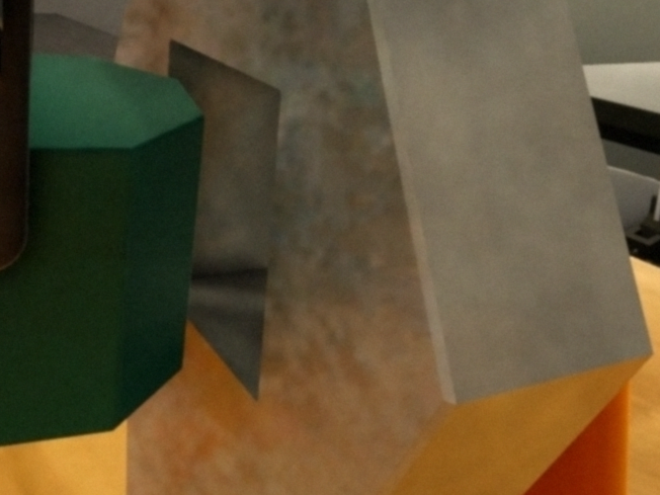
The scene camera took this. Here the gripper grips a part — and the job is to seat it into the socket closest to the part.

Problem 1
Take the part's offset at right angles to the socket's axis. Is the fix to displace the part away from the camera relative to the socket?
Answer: No

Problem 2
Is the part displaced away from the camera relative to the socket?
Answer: Yes

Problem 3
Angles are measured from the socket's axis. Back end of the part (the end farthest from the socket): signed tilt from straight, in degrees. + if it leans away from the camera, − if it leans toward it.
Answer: 6°

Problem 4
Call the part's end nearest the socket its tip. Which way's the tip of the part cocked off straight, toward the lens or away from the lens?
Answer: Toward

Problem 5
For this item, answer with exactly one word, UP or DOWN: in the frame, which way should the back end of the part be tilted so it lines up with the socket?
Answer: DOWN

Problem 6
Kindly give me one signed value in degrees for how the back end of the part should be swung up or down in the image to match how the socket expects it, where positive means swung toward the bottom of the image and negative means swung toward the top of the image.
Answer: +2°

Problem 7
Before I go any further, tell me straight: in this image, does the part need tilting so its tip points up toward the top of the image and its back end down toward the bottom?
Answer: Yes

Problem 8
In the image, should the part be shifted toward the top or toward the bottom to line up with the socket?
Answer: Toward the top
